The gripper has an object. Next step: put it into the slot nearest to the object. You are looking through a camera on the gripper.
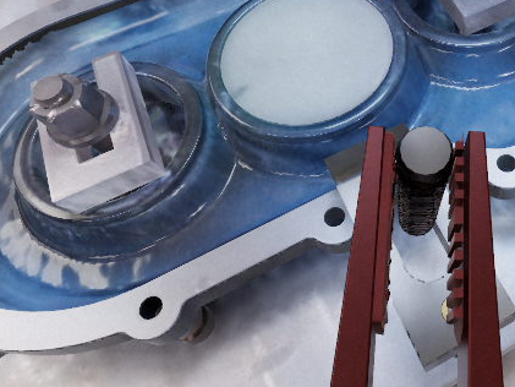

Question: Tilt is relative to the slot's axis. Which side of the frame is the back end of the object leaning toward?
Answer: Right
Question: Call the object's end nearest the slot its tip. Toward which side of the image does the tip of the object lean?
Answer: Left
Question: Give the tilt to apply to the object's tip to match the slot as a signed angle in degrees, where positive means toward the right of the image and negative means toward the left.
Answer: +3°
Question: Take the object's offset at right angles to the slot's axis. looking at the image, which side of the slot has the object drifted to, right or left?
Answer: right
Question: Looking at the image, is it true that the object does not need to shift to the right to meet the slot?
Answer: Yes
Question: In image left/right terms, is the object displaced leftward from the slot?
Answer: No
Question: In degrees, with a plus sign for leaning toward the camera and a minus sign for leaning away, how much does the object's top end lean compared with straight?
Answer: +10°
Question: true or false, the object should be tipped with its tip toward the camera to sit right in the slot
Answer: true
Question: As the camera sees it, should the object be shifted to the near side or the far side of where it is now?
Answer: the near side
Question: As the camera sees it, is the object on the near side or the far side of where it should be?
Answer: the far side
